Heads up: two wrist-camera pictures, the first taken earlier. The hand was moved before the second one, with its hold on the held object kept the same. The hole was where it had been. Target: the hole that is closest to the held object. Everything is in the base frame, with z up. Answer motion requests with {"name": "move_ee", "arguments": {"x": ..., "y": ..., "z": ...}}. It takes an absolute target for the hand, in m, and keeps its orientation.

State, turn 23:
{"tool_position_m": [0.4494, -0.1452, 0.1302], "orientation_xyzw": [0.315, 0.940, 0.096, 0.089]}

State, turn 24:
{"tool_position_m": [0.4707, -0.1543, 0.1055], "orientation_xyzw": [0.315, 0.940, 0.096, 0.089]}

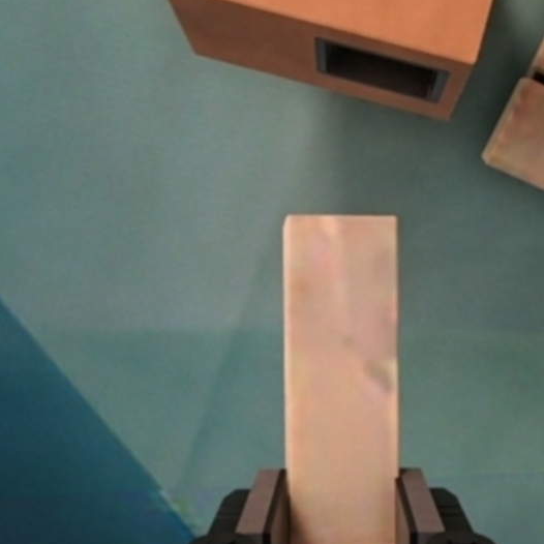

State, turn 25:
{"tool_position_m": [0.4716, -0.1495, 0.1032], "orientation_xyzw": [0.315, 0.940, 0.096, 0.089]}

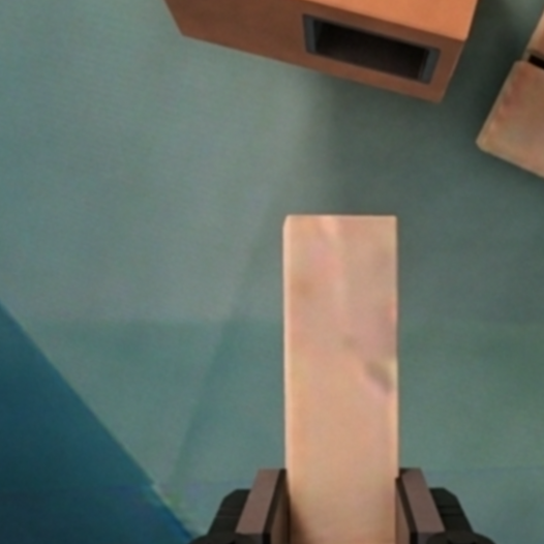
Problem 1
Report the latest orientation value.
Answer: [0.315, 0.940, 0.096, 0.089]
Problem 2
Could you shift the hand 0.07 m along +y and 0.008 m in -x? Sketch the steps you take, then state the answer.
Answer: Now at [0.4716, -0.1495, 0.1032]
Move by [-0.0080, 0.0700, 0.0000]
x: 0.4716 - 0.0080 = 0.4636
y: -0.1495 + 0.0700 = -0.0795
z: 0.1032 + 0.0000 = 0.1032
Answer: {"name": "move_ee", "arguments": {"x": 0.4636, "y": -0.0795, "z": 0.1032}}
